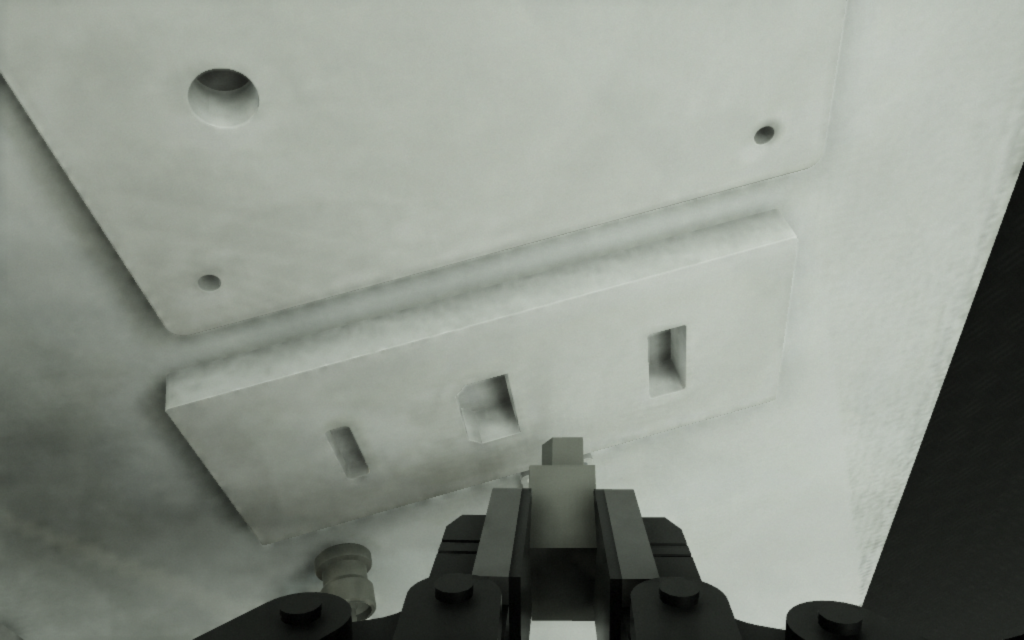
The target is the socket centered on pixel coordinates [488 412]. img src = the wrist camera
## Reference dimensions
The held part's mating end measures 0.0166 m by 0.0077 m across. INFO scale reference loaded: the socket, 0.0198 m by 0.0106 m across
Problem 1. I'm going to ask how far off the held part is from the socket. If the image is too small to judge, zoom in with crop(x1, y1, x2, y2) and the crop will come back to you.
crop(400, 320, 720, 640)
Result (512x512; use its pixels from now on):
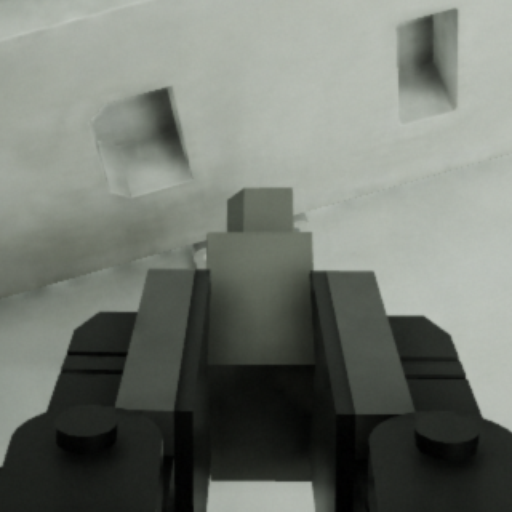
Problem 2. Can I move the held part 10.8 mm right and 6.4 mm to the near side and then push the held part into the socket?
Not yet. That move goes the wrong way. Swing the held part's back end 14° right and 11° to the far side, pivoting on its leading end. Twist it 6° counterclockwise, as seen from its back end. Shift the held part 10.8 mm left and 6.4 mm to the near side. Then slide it straight in.
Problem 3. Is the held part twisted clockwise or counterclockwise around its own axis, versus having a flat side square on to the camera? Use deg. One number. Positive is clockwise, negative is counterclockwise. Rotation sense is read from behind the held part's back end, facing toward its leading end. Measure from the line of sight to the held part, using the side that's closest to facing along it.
-1
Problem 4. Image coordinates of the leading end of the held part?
(261, 235)
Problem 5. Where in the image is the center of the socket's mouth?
(141, 147)
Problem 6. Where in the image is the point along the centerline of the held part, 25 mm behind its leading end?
(261, 412)
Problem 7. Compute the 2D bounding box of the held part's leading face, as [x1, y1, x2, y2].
[227, 187, 293, 280]
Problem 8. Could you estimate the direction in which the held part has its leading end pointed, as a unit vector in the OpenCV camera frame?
[0.04, -0.63, 0.77]
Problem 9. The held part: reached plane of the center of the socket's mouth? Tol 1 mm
no
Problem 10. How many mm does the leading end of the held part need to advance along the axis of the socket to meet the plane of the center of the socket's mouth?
13.1 mm
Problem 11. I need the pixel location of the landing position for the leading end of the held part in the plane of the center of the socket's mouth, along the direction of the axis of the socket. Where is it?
(232, 150)
